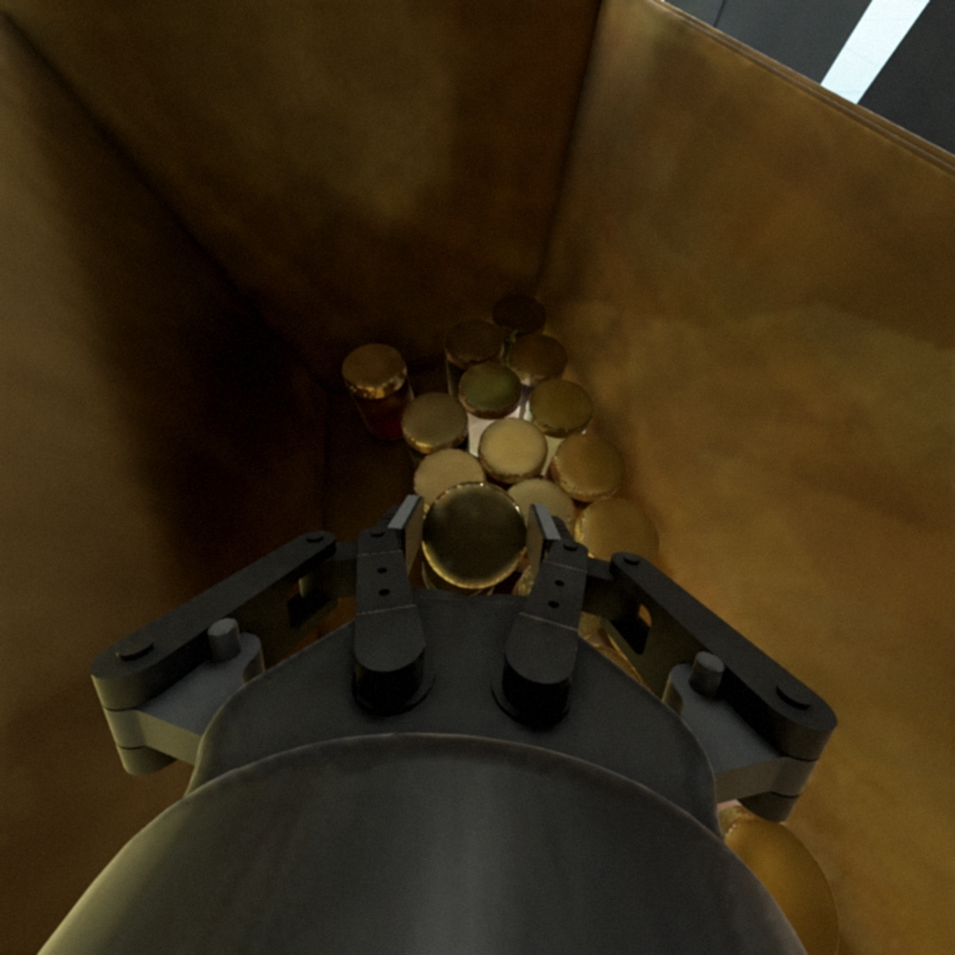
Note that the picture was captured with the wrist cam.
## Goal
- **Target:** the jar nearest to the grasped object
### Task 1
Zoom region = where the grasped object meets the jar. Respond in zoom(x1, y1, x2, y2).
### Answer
zoom(400, 460, 560, 620)
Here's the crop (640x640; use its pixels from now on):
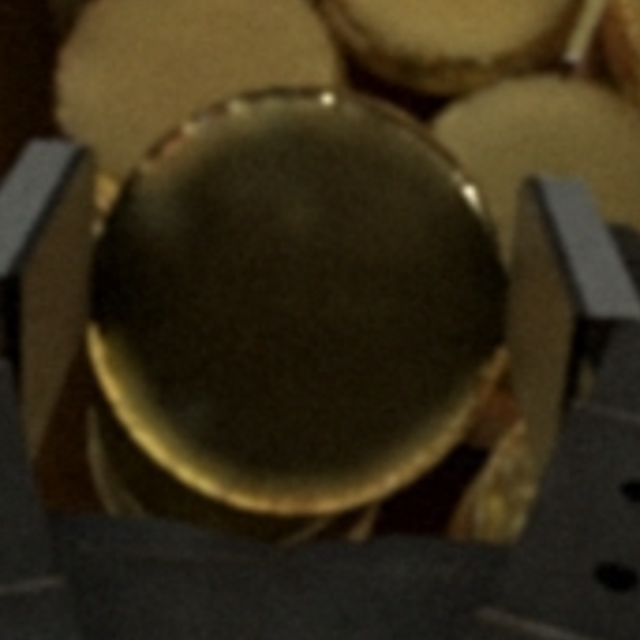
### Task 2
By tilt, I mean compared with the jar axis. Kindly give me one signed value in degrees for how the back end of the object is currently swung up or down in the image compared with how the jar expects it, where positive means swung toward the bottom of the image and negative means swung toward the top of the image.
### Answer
+24°
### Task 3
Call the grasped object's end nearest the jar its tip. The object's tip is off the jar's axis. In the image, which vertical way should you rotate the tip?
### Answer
Down
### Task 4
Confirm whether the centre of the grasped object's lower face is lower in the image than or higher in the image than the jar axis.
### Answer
Higher
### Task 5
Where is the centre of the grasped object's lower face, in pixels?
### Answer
(298, 290)
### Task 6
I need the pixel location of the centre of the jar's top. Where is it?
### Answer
(236, 392)
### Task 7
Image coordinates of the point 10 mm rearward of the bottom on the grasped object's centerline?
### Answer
(297, 300)
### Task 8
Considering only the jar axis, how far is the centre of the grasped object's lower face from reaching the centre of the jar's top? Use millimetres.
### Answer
Unclear from nearly end-on: about 27 to 49 mm. A side view would settle it.
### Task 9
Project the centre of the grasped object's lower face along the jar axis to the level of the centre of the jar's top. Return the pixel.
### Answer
(299, 373)
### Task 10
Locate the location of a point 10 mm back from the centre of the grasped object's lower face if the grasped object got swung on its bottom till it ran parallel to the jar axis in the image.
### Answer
(298, 265)
